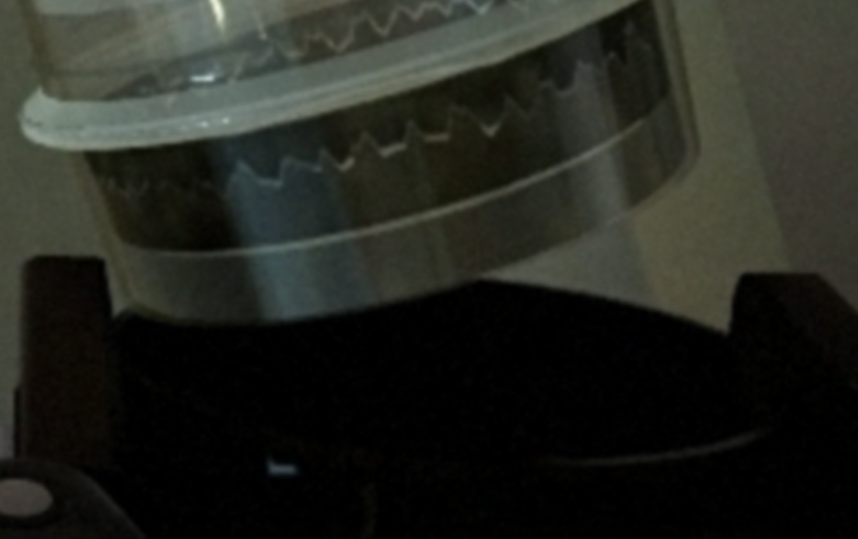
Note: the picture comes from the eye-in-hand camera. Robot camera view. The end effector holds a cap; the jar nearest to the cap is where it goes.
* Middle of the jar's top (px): (400, 210)
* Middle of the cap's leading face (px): (441, 350)
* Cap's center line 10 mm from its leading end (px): (435, 473)
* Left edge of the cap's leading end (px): (98, 330)
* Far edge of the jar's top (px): (381, 145)
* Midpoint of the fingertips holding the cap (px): (413, 352)
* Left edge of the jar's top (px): (116, 286)
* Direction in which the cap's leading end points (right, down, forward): [0.03, -1.00, -0.09]
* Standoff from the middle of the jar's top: 10.0 mm
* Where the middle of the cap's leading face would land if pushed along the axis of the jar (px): (407, 233)
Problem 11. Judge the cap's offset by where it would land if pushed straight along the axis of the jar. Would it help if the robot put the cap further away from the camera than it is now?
Yes
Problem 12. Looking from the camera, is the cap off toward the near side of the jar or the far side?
Near side
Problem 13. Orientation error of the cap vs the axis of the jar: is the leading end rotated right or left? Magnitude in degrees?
Right, 18.4°
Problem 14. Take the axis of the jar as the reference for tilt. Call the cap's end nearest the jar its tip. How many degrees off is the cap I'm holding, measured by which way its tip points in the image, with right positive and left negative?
18.4°
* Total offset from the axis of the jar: 7.1 mm
